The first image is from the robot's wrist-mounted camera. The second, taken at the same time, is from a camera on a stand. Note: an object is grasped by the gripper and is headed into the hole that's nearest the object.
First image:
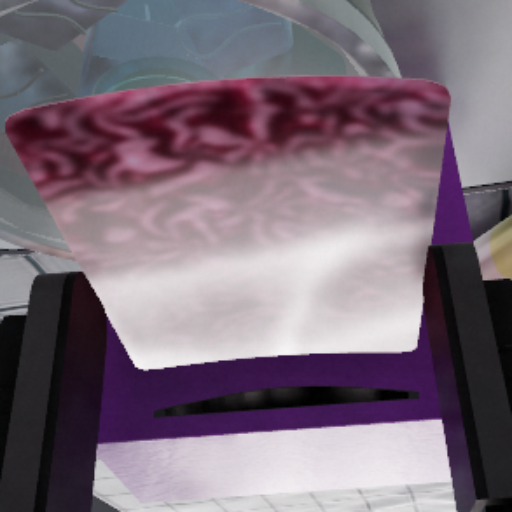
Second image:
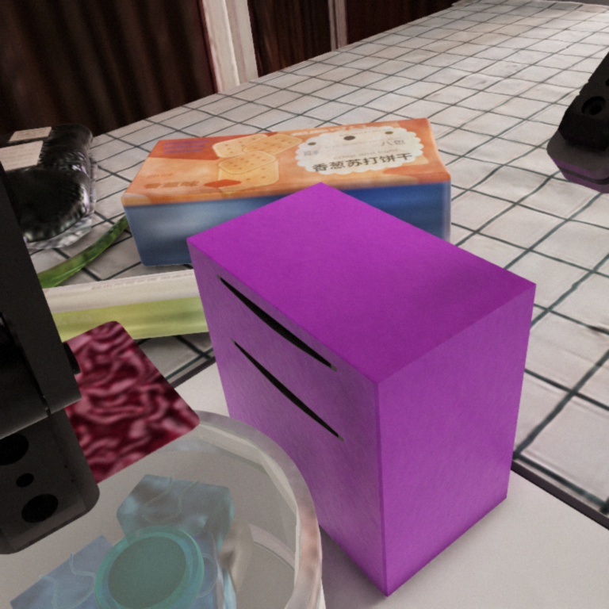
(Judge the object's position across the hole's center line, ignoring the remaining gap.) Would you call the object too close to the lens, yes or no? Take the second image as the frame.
Yes

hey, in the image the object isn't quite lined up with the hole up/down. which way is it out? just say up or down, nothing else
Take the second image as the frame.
up

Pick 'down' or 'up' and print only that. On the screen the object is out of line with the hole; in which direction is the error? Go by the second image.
up

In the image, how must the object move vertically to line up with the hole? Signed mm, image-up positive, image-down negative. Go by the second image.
-3.6 mm
